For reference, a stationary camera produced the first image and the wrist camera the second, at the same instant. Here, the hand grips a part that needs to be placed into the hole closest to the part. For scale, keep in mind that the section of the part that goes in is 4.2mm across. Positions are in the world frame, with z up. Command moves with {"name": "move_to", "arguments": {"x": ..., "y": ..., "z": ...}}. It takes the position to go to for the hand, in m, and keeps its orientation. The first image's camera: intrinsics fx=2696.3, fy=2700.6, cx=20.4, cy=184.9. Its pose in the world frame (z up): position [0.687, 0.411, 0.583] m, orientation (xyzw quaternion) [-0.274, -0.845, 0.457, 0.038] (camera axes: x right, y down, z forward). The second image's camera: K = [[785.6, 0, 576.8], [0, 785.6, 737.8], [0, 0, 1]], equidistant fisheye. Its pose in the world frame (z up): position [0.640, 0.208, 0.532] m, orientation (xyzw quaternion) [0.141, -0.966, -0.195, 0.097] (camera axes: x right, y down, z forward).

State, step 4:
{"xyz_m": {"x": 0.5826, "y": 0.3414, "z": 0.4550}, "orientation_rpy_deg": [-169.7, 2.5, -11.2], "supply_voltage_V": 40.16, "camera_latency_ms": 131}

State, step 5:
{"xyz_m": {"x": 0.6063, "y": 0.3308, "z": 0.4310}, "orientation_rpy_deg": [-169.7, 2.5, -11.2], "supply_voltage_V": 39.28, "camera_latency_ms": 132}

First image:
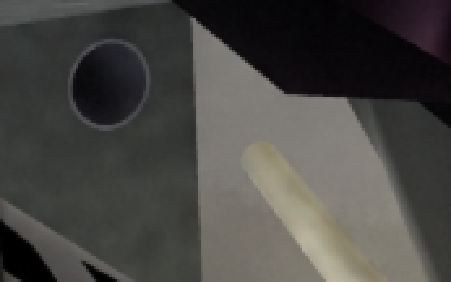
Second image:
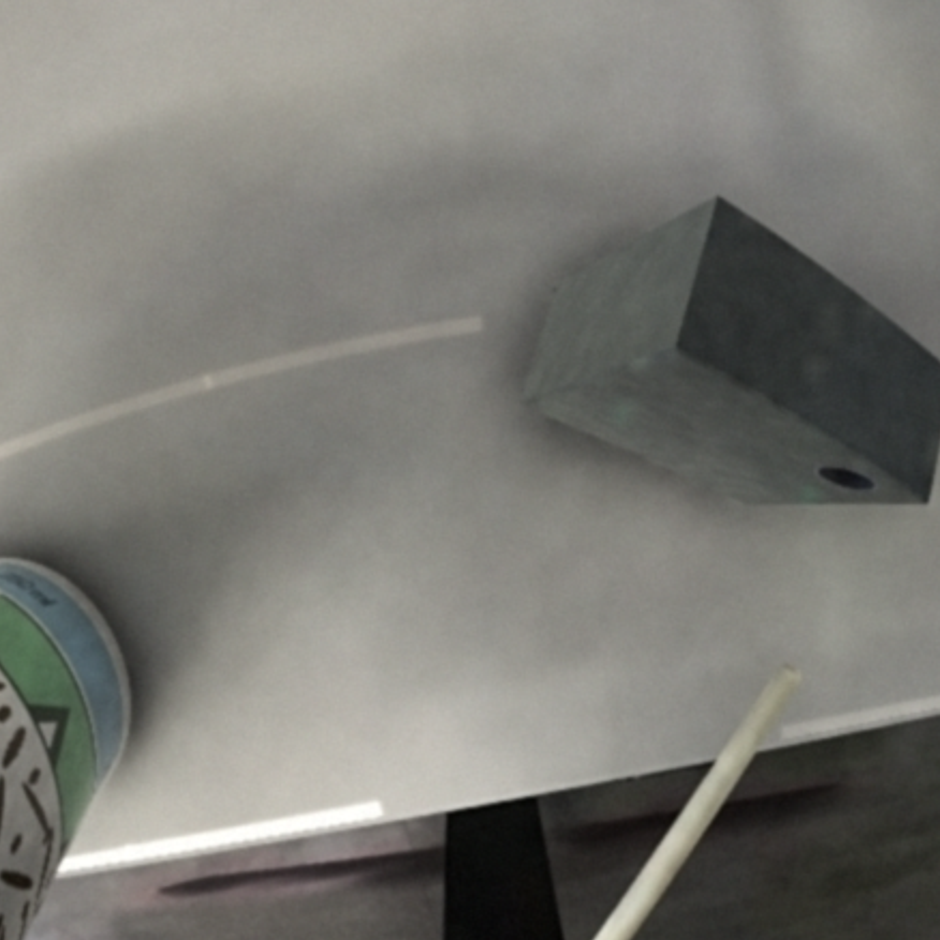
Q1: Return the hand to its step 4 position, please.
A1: {"name": "move_to", "arguments": {"x": 0.5826, "y": 0.3414, "z": 0.4550}}

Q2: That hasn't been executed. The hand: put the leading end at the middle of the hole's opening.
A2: {"name": "move_to", "arguments": {"x": 0.6063, "y": 0.3022, "z": 0.4249}}
